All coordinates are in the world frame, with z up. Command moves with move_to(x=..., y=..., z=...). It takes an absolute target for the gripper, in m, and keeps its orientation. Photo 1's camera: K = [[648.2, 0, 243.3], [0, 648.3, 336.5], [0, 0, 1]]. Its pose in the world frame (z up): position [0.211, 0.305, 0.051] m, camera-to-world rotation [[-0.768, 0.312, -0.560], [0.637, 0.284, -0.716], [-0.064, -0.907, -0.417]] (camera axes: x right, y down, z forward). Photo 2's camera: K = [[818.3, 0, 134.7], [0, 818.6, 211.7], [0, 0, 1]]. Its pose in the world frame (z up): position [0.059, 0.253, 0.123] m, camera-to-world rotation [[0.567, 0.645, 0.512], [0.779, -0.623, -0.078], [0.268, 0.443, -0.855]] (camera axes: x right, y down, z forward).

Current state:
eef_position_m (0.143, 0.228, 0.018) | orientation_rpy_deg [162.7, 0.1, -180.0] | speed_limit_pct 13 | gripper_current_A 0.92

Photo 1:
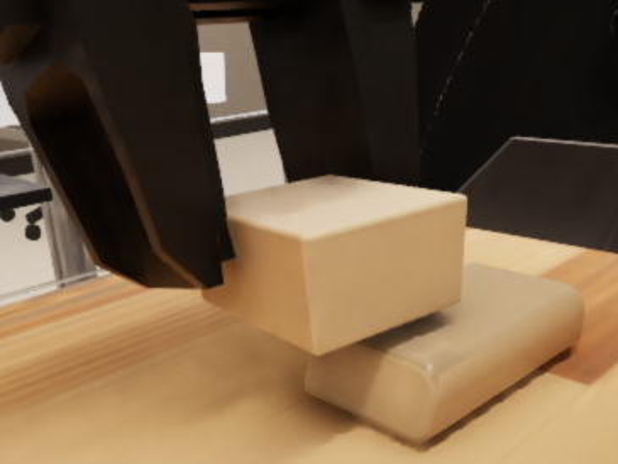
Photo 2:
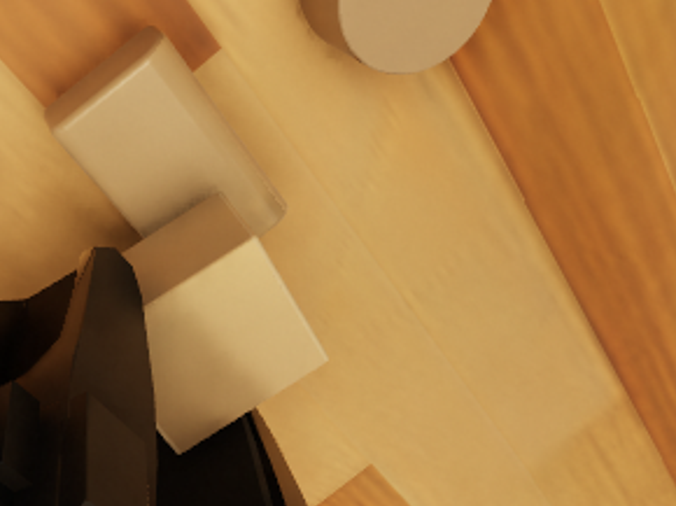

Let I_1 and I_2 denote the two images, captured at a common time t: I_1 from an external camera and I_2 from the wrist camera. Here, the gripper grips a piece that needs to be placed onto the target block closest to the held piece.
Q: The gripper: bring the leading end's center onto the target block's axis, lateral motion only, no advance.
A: move_to(x=0.126, y=0.240, z=0.018)
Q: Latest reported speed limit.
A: 13%
